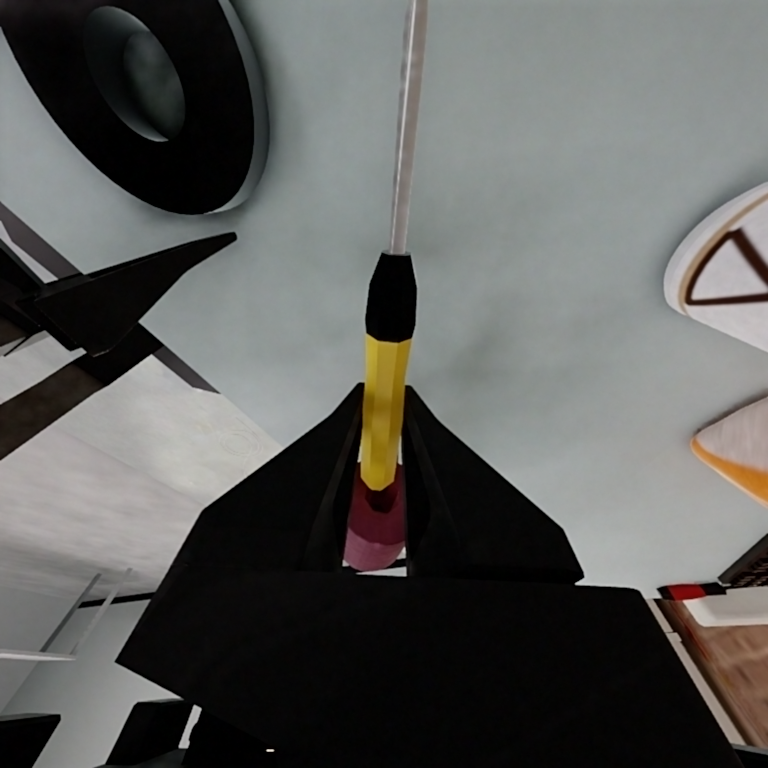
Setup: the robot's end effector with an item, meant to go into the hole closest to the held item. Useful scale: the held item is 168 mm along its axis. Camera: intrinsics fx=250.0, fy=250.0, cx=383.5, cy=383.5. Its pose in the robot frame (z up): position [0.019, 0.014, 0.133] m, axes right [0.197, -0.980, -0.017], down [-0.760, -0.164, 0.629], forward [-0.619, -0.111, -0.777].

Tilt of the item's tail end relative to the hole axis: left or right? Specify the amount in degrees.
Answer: 8° left

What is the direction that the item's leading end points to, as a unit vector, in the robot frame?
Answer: [-0.99, -0.14, 0.01]

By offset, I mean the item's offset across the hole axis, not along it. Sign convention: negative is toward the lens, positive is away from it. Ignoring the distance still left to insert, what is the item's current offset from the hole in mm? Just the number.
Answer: 6

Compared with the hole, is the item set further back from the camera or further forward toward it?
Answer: Further back

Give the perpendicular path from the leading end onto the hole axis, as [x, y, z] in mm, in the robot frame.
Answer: [0.0, -3.5, 7.1]

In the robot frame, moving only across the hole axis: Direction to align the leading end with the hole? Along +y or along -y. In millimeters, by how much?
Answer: 4 mm -y

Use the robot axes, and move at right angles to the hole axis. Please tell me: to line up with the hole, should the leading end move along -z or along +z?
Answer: +z

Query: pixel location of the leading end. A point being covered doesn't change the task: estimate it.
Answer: [377, 481]

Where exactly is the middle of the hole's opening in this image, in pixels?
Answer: [382, 495]

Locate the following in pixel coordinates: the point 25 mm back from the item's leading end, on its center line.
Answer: [379, 455]

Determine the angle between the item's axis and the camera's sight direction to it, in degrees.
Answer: 30

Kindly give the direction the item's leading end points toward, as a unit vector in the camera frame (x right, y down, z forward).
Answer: [-0.06, 0.78, 0.62]

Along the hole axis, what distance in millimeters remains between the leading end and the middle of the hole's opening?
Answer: 2 mm

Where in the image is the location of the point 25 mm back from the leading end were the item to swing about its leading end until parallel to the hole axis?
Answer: [385, 456]

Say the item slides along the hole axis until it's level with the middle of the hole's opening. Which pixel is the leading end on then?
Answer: [376, 482]
